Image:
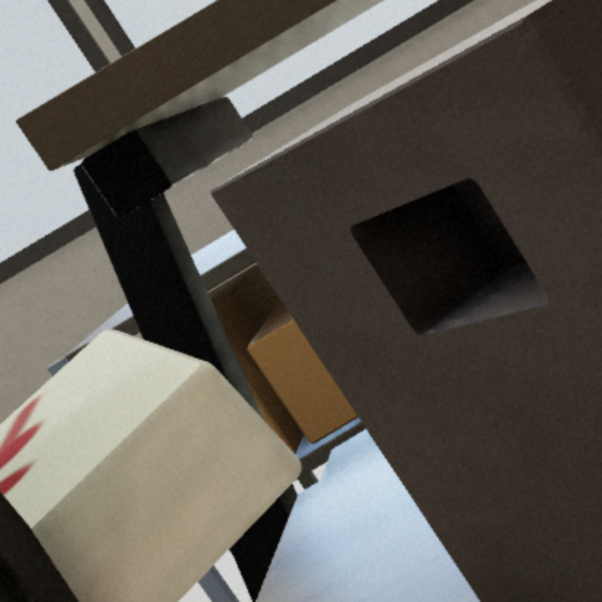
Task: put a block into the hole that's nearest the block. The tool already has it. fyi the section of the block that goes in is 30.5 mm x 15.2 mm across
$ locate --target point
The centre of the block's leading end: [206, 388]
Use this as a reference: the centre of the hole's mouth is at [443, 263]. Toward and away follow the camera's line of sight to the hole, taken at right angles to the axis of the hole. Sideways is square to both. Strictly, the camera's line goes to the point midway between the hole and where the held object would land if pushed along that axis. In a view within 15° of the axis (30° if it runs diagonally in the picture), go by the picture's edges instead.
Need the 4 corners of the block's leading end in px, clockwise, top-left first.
[106, 323], [216, 350], [317, 460], [197, 418]
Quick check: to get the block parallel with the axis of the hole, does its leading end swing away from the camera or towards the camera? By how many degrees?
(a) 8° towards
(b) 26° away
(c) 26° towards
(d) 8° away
d
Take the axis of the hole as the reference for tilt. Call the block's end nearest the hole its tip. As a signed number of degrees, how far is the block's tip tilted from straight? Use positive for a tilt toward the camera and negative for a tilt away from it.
+8°
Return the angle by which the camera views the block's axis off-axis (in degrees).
79°
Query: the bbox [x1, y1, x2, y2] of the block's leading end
[106, 323, 317, 460]
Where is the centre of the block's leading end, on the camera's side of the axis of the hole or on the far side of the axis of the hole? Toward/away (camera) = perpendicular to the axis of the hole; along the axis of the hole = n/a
camera's side
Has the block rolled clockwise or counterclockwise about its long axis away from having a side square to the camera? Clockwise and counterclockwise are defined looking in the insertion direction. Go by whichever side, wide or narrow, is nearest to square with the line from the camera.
clockwise
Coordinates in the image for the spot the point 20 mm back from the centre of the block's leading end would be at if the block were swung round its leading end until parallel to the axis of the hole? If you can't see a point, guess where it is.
[34, 510]
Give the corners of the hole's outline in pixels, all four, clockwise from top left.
[347, 227], [473, 176], [551, 303], [417, 336]
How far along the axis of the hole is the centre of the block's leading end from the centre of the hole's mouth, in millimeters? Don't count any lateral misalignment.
34.4 mm
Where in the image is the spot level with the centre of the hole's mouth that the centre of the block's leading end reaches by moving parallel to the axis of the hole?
[444, 218]
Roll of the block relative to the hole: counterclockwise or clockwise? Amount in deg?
clockwise, 11°
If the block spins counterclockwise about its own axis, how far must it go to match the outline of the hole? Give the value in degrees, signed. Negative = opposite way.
11
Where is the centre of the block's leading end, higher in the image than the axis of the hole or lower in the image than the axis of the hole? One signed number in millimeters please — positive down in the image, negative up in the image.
-4.1
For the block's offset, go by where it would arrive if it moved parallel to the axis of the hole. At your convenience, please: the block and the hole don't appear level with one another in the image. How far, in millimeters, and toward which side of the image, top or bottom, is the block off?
Toward the top, 4.1 mm
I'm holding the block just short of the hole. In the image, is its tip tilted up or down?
Up
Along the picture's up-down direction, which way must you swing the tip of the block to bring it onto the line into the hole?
Downward
